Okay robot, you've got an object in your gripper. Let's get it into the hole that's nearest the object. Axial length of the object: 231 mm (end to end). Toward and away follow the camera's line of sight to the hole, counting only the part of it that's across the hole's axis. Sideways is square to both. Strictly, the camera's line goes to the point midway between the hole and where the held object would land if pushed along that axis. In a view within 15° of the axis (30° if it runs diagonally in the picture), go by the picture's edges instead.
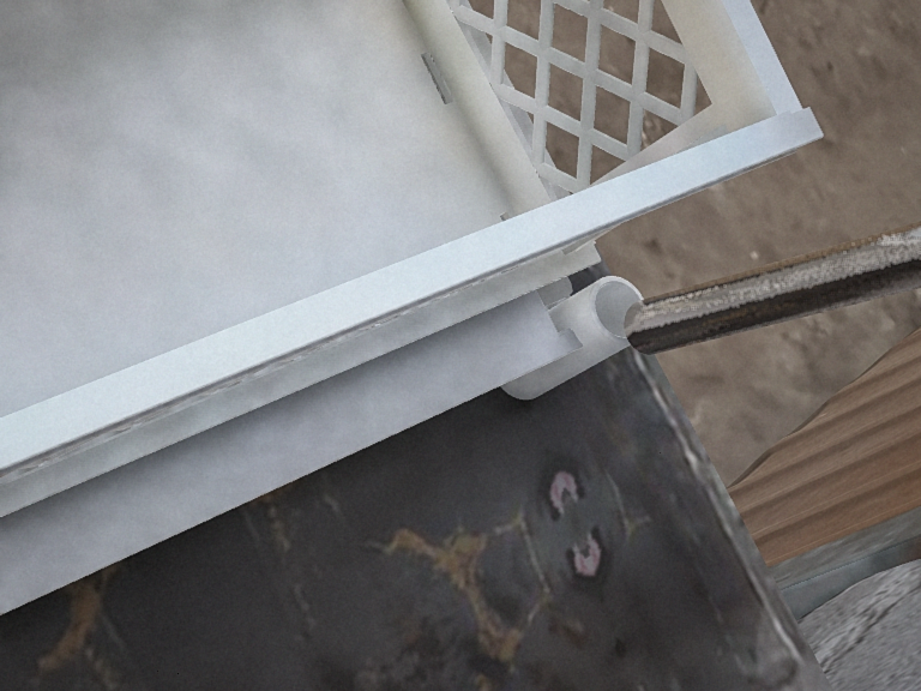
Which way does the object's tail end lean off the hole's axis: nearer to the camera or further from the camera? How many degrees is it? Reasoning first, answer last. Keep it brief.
Leading end at (647, 327)
50 mm back along its center line: (750, 299)
If it were straight, that would be at (756, 266)
The difference has a component of 18.8 px nearer to the camera
At about 2.76 px/mm, that's 18.8 / 2.76 = 6.8 mm
Its tail end leans asin(6.8 / 50) = 8° that way, so its leading end points further from the camera
=> 8° nearer
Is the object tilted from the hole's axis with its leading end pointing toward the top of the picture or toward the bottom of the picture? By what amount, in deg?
8° up
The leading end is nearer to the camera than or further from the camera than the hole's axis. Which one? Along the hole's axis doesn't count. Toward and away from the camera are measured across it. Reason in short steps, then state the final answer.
Leading end at (647, 327), hole at (619, 309)
Gap along the axis ≈ 3.4 mm
Pushed straight in, it lands at (640, 331)
Its miss has a component of 7.2 px further from the camera
Scale that way ≈ 2.7 px/mm
Offset = 7.2 / 2.7 = 2.7 mm
=> Further
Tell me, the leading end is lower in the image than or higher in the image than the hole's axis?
Lower
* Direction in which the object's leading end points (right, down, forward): [-0.48, 0.14, 0.86]
